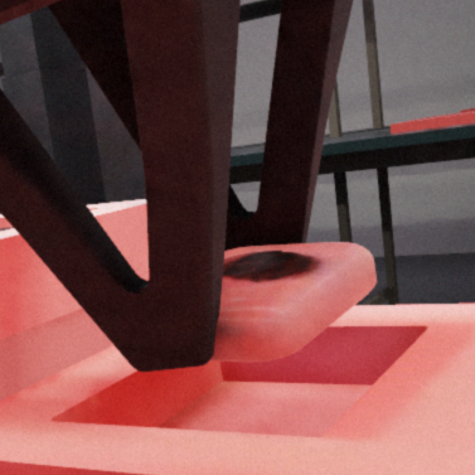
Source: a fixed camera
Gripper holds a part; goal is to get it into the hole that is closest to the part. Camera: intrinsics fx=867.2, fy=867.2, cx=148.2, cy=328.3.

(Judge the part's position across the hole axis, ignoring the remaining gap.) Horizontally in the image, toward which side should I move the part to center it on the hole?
The left.
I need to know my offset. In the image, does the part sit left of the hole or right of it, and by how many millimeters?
Right of it, 1.2 mm
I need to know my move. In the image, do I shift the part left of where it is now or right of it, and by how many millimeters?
Left of it, 1.2 mm
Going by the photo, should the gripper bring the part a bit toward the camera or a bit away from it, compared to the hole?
A bit toward the camera, 2.8 mm.
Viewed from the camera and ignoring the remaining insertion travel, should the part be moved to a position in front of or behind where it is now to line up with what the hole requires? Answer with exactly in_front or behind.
in_front
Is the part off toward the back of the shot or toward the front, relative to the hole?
Toward the back
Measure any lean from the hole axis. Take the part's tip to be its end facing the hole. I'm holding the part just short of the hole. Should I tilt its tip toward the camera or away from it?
Toward the camera.
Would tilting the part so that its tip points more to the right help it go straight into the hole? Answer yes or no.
no
